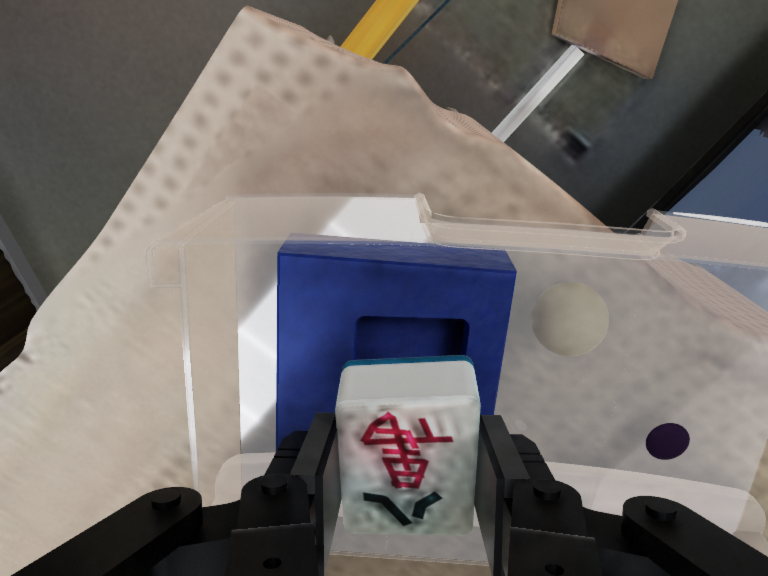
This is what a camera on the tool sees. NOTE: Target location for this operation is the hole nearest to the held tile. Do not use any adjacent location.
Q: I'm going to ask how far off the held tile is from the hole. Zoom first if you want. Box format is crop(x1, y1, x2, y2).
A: crop(240, 200, 600, 560)
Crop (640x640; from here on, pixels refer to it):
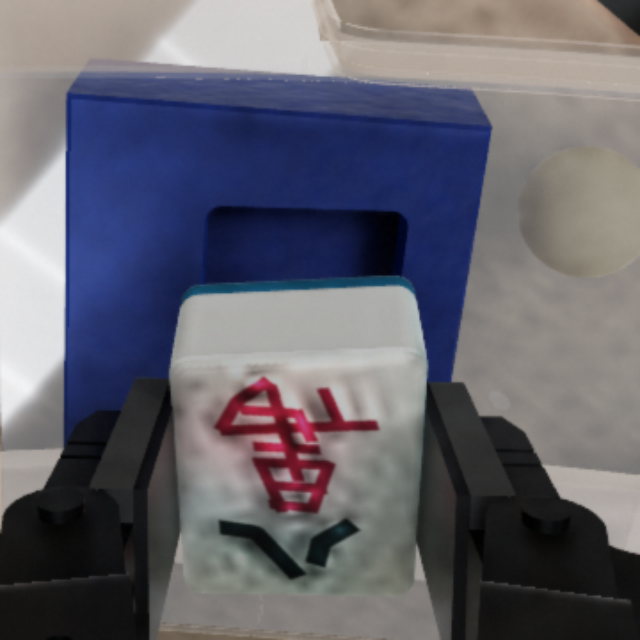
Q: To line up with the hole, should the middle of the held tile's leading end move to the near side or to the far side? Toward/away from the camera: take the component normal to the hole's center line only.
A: far side
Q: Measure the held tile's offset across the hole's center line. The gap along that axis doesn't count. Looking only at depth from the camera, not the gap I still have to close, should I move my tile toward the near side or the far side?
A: Toward the far side.
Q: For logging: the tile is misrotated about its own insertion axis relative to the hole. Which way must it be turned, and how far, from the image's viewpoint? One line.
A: clockwise 5.3 degrees
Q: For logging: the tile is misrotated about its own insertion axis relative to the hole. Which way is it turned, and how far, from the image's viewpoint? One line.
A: counterclockwise 5.3 degrees
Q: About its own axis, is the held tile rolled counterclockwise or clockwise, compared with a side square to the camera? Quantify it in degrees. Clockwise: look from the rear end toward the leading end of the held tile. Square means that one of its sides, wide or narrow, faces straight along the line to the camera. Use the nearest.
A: counterclockwise, 0.2°
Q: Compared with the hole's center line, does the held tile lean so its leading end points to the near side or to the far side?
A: near side
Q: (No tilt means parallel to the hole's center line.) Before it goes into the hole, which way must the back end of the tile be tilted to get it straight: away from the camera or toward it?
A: The back end must be tilted 5.8° toward the camera.
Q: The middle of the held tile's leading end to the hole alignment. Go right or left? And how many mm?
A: left, 0.1 mm
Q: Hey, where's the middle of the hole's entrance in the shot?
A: (296, 321)
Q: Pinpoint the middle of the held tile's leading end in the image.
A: (297, 394)
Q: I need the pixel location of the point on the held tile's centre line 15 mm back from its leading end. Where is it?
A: (298, 463)
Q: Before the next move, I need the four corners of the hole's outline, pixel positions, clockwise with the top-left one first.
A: (206, 197), (410, 213), (380, 436), (192, 421)
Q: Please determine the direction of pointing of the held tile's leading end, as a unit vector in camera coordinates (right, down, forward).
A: [0.03, -0.45, 0.89]
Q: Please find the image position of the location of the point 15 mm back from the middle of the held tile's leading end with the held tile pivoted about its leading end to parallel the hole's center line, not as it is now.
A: (298, 455)
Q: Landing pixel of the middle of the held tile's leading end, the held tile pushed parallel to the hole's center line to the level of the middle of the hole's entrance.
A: (297, 311)
